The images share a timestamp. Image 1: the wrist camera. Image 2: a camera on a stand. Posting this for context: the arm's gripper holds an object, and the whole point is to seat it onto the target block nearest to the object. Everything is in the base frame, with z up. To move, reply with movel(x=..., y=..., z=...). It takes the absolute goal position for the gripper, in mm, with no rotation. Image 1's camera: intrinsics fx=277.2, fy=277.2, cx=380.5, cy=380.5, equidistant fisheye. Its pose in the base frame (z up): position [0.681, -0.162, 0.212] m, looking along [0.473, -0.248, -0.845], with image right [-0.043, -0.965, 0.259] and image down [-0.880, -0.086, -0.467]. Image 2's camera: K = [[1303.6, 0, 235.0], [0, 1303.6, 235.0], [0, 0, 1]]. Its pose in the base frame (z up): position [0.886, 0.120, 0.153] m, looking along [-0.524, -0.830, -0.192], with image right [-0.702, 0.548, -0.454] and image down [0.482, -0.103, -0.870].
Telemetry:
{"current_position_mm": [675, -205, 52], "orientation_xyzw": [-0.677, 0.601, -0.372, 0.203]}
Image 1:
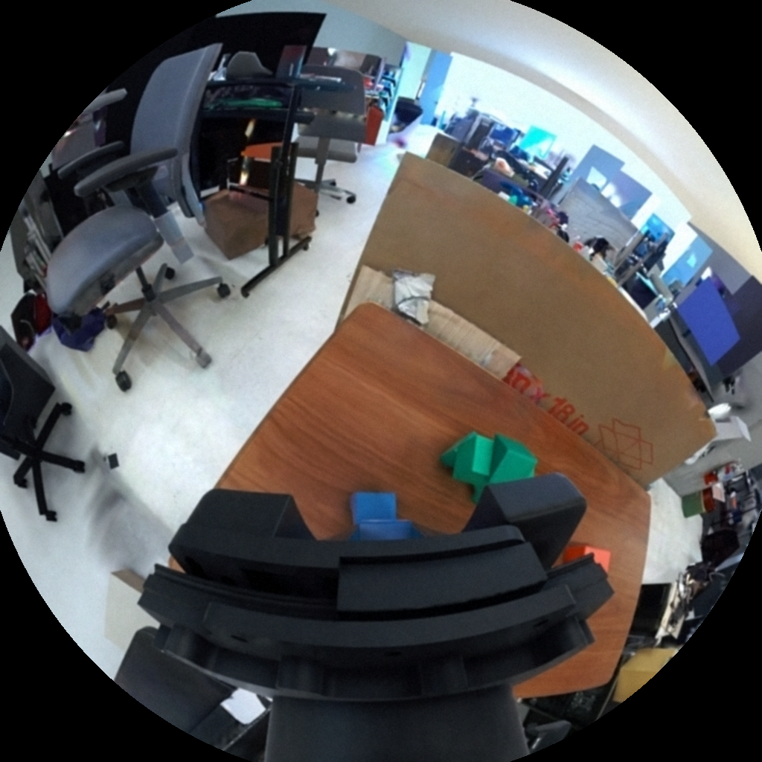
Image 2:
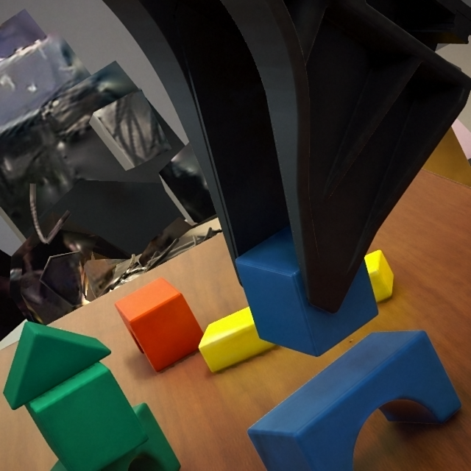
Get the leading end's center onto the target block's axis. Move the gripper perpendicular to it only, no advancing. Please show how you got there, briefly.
Now at [675, -205, 52]
Move by [4, 1, 0]
x: 675 + 4 = 679
y: -205 + 1 = -204
z: 52 + 0 = 52
Answer: movel(x=679, y=-204, z=52)
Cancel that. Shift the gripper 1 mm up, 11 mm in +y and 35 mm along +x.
movel(x=710, y=-194, z=53)
